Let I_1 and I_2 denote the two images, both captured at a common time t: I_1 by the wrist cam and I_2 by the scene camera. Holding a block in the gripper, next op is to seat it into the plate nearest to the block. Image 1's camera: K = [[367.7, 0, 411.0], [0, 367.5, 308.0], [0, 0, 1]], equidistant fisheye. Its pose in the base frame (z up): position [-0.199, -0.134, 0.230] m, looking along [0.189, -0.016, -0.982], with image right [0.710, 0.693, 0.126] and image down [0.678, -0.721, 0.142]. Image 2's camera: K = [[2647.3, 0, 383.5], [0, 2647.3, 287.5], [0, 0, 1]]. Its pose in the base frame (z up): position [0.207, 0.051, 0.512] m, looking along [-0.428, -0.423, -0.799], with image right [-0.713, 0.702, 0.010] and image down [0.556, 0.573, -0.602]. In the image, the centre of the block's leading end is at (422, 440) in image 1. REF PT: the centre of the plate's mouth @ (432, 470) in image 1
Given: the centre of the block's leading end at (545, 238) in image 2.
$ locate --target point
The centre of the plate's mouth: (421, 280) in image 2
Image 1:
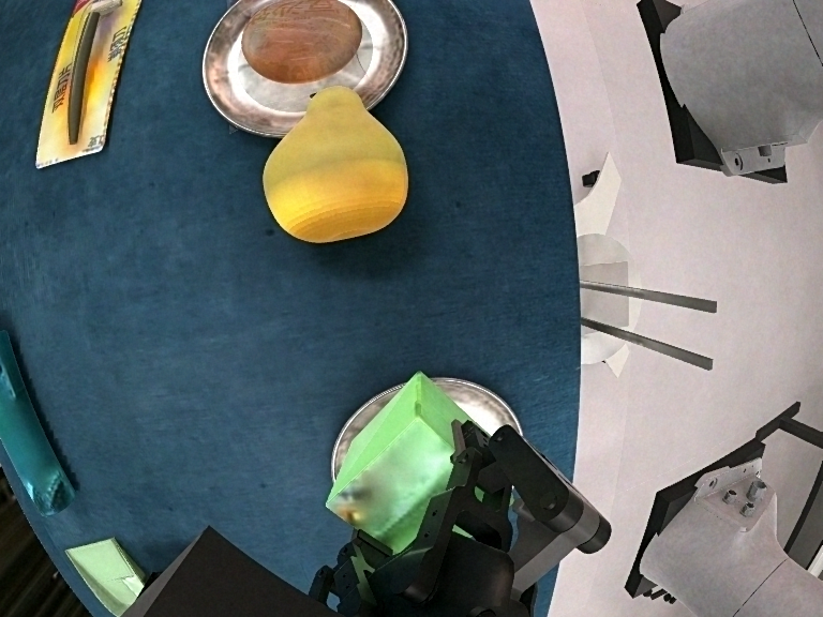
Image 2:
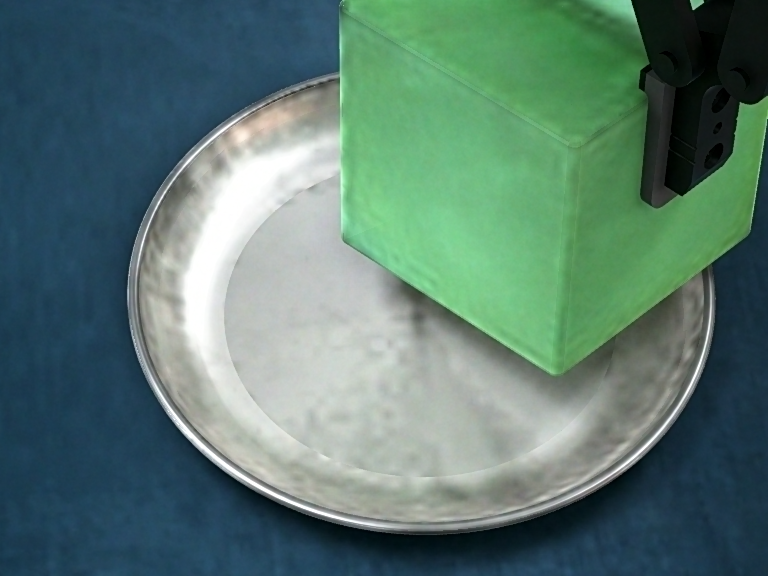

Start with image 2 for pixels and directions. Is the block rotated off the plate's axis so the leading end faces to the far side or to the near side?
near side
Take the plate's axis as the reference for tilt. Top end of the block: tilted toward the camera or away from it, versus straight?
Away
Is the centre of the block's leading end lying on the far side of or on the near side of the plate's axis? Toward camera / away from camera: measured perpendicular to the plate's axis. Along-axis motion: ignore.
far side
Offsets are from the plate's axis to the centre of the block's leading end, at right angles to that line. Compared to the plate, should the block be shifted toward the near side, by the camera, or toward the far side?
Toward the near side, 9.6 mm.
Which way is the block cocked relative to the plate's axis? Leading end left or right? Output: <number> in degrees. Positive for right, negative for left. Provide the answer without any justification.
0.6
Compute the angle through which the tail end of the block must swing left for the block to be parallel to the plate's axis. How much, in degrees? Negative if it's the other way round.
-0.6
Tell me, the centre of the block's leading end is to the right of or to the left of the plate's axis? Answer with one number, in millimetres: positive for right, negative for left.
28.5
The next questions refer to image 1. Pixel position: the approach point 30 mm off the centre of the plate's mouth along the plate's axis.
(440, 495)
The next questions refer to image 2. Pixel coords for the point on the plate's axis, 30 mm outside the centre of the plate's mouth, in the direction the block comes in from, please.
(424, 200)
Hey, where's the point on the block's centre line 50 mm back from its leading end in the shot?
(557, 76)
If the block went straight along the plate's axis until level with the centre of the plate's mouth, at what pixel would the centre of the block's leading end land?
(544, 256)
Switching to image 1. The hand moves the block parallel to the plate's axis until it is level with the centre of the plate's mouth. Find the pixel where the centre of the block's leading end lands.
(421, 435)
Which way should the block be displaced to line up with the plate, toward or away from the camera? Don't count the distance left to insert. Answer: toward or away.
away
